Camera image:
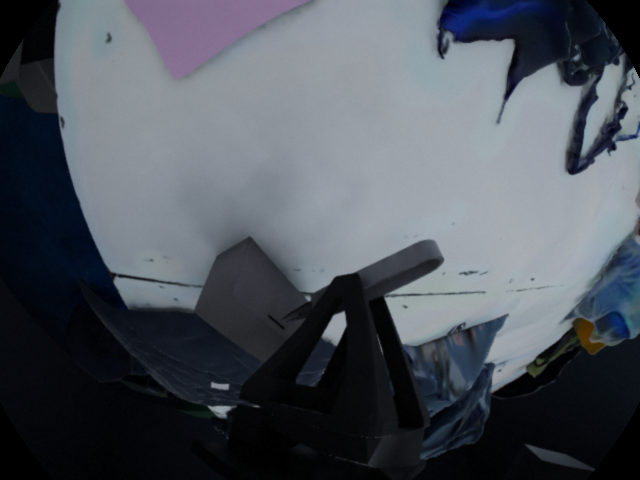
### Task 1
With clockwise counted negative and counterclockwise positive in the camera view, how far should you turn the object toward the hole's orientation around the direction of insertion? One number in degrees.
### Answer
-15°
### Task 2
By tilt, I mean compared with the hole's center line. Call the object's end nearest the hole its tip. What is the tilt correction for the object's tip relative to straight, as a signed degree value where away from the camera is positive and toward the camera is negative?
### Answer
-9°
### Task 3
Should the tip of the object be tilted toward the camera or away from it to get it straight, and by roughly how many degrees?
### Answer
Toward the camera, 9°
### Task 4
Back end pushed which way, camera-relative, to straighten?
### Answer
Away from the camera.
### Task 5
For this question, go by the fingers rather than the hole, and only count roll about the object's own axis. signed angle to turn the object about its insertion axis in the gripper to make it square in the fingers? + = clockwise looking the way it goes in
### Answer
+7°
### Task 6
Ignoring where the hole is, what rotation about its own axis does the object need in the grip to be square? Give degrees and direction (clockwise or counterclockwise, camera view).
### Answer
7° clockwise
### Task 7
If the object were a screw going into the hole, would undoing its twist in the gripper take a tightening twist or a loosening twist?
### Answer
It would take a tightening twist of 7 degrees.
